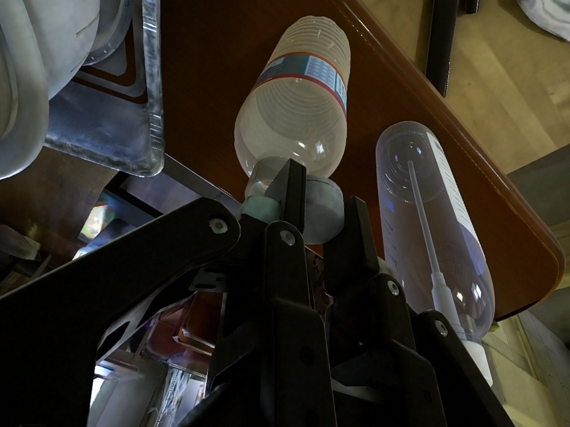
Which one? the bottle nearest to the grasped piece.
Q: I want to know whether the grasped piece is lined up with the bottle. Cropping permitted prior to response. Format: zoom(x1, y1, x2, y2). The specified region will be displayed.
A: zoom(230, 80, 450, 300)
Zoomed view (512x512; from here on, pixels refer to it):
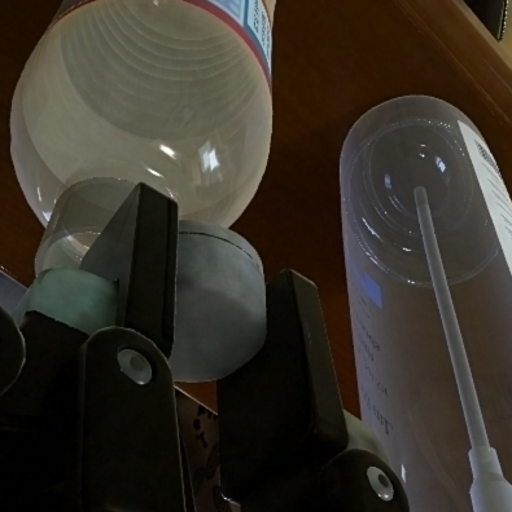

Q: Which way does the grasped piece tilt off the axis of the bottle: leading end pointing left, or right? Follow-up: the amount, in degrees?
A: 4 deg left

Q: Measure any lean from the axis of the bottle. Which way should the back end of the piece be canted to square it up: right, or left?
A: It should be canted left.

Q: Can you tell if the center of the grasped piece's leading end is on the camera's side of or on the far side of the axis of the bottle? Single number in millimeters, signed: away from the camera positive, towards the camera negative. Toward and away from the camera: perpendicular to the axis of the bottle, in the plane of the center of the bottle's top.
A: -8.9

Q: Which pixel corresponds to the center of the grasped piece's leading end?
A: [189, 275]

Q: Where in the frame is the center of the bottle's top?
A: [98, 278]

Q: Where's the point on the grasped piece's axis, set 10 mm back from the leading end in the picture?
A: [187, 315]

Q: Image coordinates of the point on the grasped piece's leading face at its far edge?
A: [175, 324]

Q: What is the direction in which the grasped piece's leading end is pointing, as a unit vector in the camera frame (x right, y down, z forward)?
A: [0.09, -0.72, 0.69]

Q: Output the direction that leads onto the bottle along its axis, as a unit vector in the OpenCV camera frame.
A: [0.16, -0.71, 0.68]

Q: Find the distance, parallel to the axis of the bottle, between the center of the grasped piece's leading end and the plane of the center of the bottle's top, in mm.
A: 3.2 mm

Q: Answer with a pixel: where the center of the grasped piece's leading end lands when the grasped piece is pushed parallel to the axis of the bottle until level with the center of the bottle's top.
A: [191, 263]
